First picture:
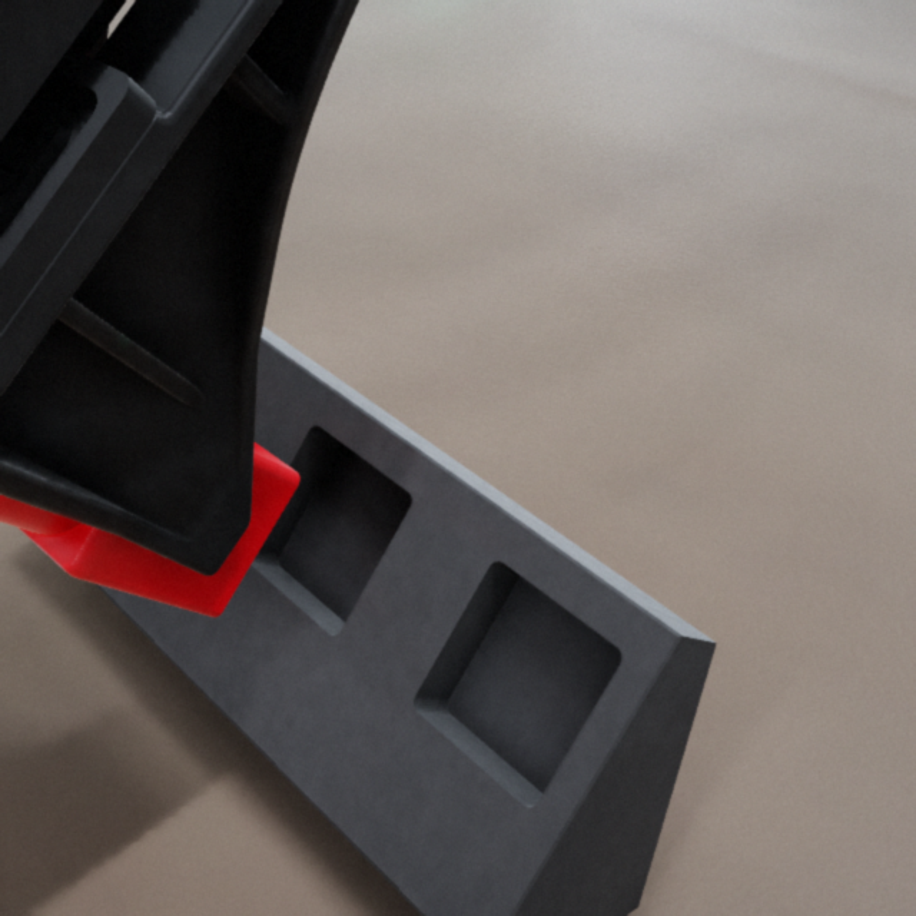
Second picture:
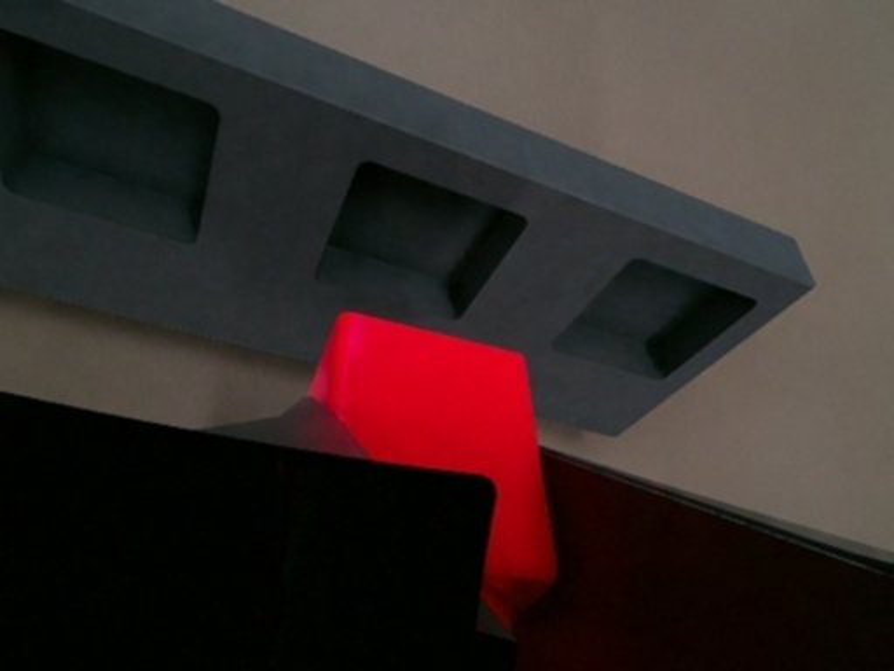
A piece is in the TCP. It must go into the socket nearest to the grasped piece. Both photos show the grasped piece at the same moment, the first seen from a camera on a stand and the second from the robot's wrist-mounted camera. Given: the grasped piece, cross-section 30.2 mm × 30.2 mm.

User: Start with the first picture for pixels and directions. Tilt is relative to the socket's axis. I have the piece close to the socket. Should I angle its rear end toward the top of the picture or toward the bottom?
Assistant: Bottom

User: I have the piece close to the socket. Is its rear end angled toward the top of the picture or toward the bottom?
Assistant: Top

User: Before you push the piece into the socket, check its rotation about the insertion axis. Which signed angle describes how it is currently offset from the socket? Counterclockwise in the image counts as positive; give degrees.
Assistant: +2°

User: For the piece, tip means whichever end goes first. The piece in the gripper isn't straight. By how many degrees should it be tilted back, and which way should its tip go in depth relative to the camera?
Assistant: 2°, tip toward the camera

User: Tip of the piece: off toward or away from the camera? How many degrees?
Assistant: Away, 2°

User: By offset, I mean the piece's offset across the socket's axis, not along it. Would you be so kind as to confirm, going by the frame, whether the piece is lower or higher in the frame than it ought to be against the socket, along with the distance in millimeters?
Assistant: Lower, 1.8 mm
